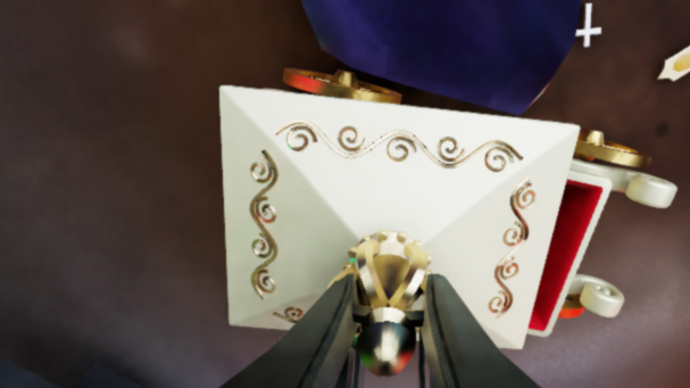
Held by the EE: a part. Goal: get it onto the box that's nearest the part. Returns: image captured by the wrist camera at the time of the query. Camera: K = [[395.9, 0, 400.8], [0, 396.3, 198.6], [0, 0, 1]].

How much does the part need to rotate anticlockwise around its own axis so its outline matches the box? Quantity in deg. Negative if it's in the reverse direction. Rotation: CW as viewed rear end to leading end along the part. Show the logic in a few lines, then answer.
Across its leading end, its midline runs from (229, 214) to (544, 244)
Matched to the box, that would run from (229, 196) to (539, 261)
So it's rolled about 7° anticlockwise
So: -7
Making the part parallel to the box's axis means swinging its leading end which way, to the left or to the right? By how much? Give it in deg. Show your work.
Leading end at (389, 229)
50 mm back along its center line: (386, 338)
If it were straight, that would be at (382, 335)
The difference has a component of 3.1 px to the right
At about 5.23 px/mm, that's 3.1 / 5.23 = 0.6 mm
Its rear end leans asin(0.6 / 50) = 1° that way, so its leading end points to the left
So: right, 1 degree
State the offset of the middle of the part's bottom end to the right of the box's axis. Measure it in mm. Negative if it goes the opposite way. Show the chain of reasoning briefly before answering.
Leading end at (389, 229), box at (464, 241)
Gap along the axis ≈ 20.0 mm
Pushed straight on, it lands at (391, 207)
Its miss has a component of 66.6 px to the left
Scale that way ≈ 2.77 px/mm
Offset = 66.6 / 2.77 = 24.0 mm
So: -24.0
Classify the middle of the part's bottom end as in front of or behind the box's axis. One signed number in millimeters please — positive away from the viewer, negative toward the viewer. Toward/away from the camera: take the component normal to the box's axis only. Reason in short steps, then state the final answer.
Leading end at (389, 229), box at (464, 241)
Gap along the axis ≈ 20.0 mm
Pushed straight on, it lands at (391, 207)
Its miss has a component of 45.3 px toward the viewer
Scale that way ≈ 2.55 px/mm
Offset = 45.3 / 2.55 = 17.8 mm
So: -17.8
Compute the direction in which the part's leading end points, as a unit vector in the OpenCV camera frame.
[-0.01, -0.34, 0.94]
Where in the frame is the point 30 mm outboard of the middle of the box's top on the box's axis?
(479, 285)
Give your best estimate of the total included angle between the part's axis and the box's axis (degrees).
1 degree
